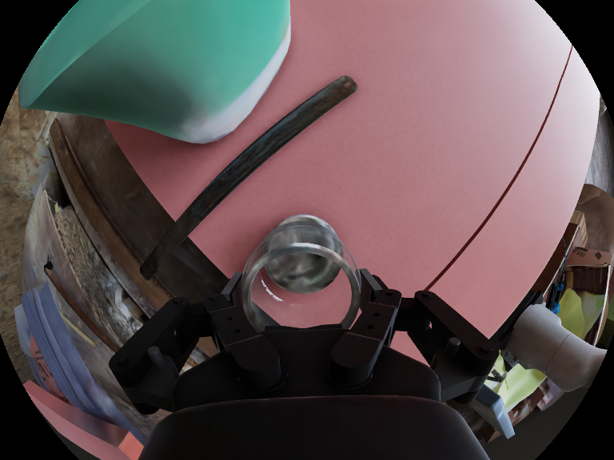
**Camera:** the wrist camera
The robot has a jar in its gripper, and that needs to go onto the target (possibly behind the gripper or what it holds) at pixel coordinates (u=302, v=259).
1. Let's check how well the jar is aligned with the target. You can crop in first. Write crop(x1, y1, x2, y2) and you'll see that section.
crop(230, 210, 380, 360)
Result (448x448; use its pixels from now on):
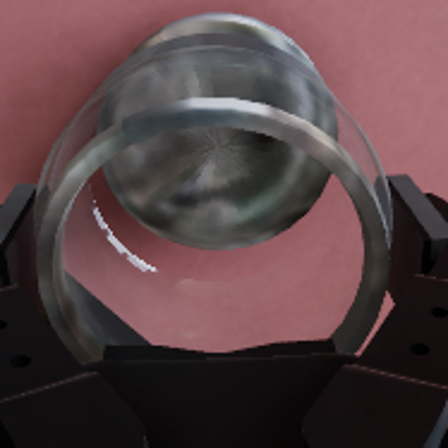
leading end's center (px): (213, 171)
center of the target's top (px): (216, 146)
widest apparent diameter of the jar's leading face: 262 px
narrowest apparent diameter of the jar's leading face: 245 px
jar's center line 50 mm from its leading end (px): (213, 251)
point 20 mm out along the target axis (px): (215, 170)
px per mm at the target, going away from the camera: 3.4
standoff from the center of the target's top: 7.3 mm
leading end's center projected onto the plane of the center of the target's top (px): (213, 162)
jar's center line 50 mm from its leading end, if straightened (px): (209, 254)

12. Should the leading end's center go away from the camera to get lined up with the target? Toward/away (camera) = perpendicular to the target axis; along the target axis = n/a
no

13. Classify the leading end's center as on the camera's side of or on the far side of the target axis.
far side

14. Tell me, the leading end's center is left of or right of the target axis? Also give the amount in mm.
left, 0.5 mm

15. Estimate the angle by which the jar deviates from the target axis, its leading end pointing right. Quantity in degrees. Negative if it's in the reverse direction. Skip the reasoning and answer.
-1
